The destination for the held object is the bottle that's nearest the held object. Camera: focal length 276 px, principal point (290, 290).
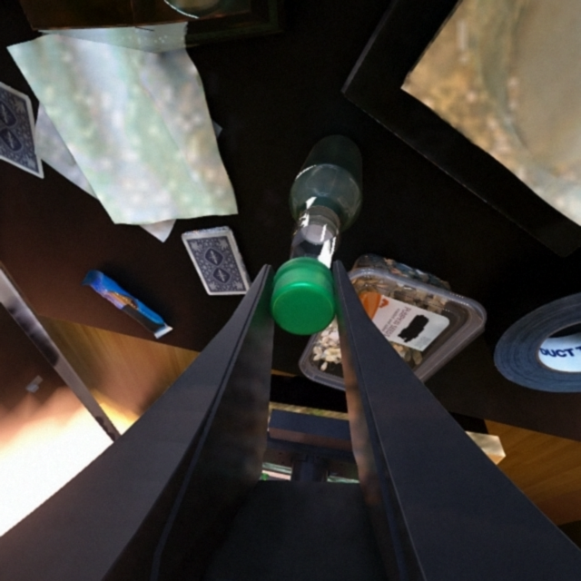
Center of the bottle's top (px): (310, 256)
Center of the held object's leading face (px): (304, 283)
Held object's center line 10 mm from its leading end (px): (303, 296)
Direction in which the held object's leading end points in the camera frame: [0.07, -0.56, 0.83]
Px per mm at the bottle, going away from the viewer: 1.8

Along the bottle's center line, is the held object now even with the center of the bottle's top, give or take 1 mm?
No
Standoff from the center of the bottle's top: 17.8 mm
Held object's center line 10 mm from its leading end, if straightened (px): (300, 298)
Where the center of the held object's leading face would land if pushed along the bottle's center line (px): (309, 260)
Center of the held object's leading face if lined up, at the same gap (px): (305, 279)

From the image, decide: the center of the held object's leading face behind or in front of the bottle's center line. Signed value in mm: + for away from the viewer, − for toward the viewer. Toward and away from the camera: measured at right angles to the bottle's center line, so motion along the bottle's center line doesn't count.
2.3

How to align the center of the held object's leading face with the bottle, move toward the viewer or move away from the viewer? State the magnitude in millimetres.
2.3 mm toward

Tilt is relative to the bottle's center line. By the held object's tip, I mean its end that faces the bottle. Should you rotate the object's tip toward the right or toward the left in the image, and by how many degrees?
Toward the right, 6°

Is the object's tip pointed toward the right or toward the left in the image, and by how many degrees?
Toward the left, 6°

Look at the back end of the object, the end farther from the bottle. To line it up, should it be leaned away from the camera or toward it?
Away
